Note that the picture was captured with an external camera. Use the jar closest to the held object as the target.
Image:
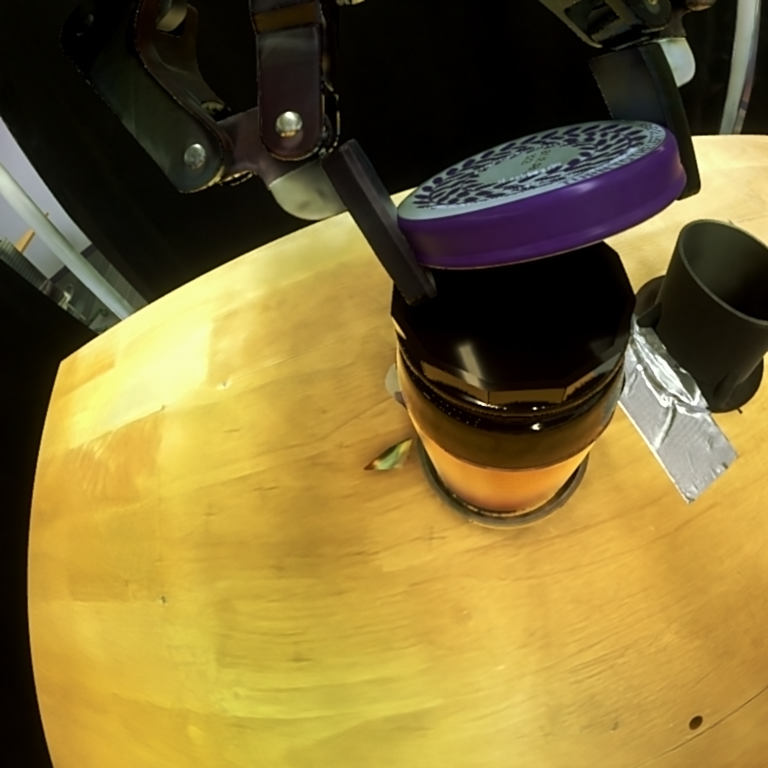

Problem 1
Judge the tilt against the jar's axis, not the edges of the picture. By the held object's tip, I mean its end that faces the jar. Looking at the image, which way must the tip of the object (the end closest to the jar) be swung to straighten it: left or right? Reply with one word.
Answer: left
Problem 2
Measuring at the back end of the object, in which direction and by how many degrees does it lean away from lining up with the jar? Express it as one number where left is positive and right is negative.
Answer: +19°
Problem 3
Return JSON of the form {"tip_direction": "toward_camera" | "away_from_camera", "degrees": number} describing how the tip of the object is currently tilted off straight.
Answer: {"tip_direction": "toward_camera", "degrees": 17}
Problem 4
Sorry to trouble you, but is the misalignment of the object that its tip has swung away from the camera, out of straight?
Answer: No
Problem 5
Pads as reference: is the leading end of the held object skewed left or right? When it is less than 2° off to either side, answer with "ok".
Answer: ok
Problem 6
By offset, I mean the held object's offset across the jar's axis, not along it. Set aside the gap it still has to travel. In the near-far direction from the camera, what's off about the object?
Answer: It's too far from the camera.
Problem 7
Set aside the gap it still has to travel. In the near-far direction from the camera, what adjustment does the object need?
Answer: Move it nearer the camera.
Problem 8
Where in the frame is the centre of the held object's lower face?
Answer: [539, 194]
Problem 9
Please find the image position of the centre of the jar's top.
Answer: [512, 278]
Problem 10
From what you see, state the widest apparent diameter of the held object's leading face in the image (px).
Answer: 288 px
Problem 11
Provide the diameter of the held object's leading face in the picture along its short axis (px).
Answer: 94 px
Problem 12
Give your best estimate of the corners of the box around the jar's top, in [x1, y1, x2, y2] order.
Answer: [391, 205, 635, 390]
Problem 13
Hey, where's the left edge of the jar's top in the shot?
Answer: [391, 273]
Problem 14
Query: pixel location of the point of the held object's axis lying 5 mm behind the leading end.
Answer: [532, 174]
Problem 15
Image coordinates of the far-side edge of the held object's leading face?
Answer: [546, 161]
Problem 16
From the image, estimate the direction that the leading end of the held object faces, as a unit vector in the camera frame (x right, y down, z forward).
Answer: [0.47, 0.70, 0.53]
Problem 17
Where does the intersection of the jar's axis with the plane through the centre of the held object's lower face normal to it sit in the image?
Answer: [512, 226]
